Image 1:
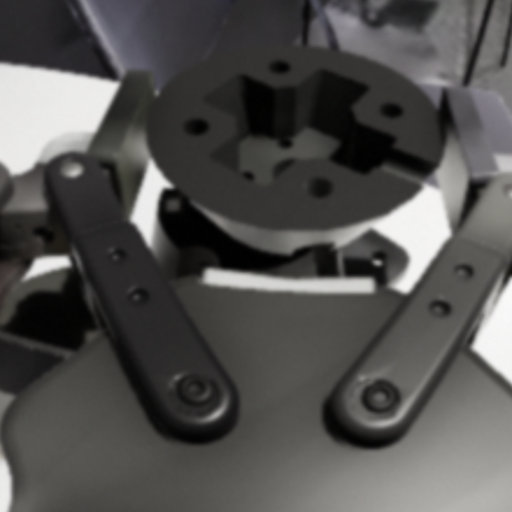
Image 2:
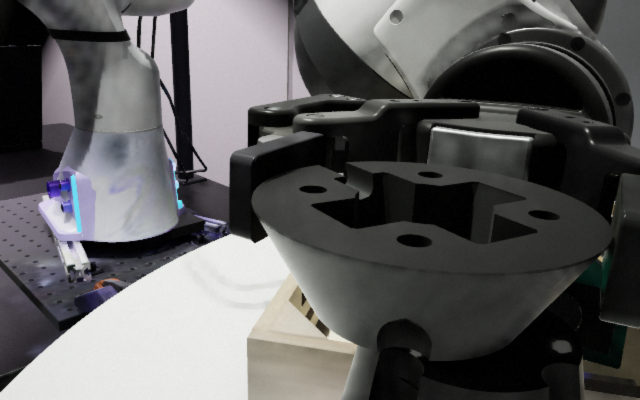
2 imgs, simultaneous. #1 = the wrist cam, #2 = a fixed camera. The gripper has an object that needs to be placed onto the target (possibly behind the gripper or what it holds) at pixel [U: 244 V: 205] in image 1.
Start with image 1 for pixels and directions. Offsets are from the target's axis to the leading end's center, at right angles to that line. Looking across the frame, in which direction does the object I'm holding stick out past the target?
To the right.

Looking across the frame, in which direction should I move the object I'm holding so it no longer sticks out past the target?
To the left.

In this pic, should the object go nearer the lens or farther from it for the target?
Nearer
